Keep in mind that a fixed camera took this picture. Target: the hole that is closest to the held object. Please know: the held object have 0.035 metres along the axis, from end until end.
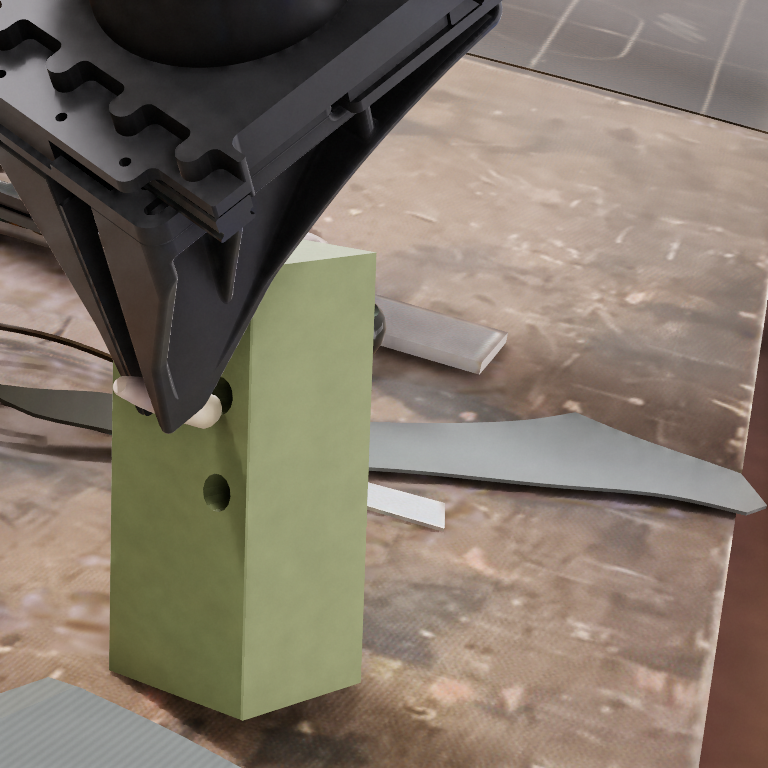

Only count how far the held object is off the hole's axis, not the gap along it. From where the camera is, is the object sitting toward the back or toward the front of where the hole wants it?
back

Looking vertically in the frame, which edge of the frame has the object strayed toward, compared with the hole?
The bottom edge

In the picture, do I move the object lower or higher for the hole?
Move it higher in the picture.

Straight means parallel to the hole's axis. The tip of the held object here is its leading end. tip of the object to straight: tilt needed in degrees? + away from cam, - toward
-13°

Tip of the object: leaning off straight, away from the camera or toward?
Away

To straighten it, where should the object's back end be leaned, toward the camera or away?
It should be leaned away from the camera.

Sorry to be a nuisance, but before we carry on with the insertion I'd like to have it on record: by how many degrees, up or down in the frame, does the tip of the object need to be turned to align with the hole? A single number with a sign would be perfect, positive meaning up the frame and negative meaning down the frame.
+17°
